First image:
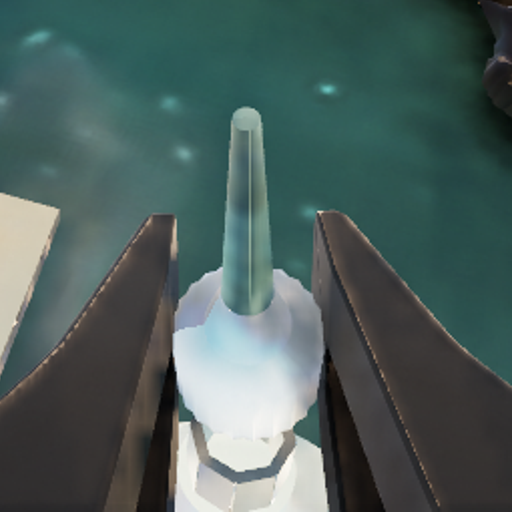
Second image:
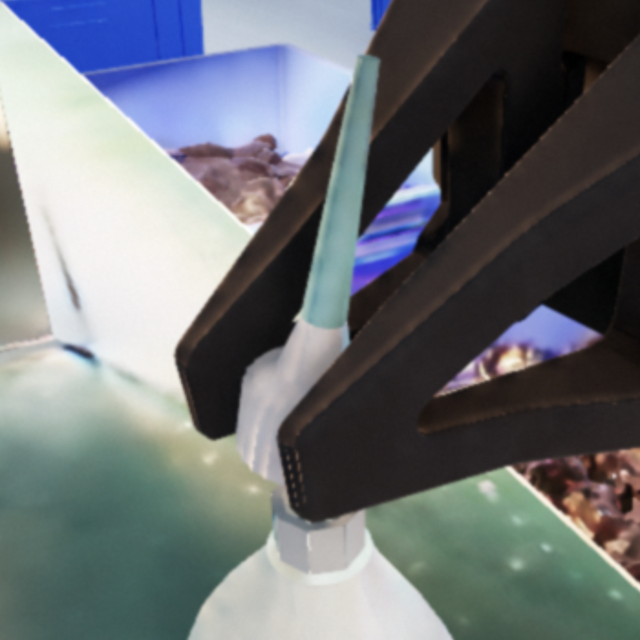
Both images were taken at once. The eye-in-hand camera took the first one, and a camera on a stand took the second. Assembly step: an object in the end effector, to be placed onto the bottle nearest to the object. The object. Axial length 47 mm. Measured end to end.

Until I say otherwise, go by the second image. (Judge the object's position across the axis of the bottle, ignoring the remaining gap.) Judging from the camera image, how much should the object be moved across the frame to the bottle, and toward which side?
2 mm toward the right

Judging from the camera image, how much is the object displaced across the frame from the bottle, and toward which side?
2 mm toward the left

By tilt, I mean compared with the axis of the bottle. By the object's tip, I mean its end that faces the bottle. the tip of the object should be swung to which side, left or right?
right

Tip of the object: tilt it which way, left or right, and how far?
10° to the right

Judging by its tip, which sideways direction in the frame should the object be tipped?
Right

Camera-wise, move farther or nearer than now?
Farther

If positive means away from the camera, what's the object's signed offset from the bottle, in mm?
-2 mm
